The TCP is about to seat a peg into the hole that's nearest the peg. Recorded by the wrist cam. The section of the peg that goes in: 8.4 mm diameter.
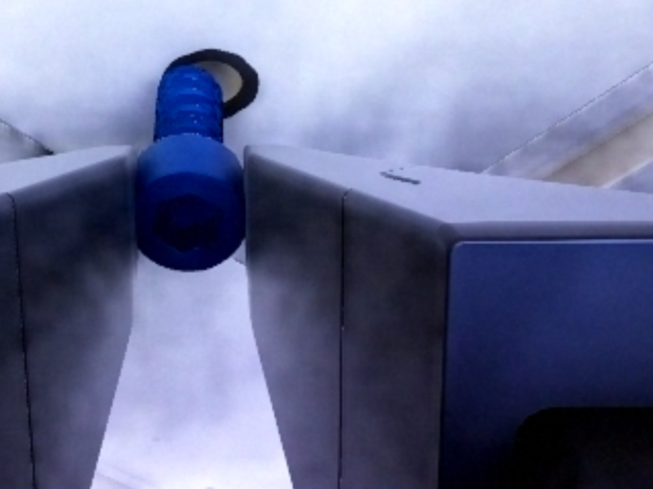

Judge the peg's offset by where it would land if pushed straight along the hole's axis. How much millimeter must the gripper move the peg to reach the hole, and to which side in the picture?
2.5 mm to the right

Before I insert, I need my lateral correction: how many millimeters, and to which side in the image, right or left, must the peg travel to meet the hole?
2.5 mm, right

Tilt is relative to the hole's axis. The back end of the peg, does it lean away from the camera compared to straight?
No

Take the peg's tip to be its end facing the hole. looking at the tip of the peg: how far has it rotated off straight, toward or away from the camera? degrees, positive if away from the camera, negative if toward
+16.3°

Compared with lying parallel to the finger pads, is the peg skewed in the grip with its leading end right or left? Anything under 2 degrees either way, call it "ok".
ok

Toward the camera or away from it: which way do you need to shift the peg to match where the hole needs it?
Away

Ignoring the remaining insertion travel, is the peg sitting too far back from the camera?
No.
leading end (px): [189, 93]
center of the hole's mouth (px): [208, 85]
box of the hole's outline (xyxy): [175, 60, 242, 110]
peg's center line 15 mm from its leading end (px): [190, 153]
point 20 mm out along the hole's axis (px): [212, 203]
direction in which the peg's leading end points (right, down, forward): [0.04, -0.40, 0.92]
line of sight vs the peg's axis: 27.5 degrees
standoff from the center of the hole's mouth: 3.8 mm
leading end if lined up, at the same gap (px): [209, 106]
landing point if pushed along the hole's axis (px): [189, 73]
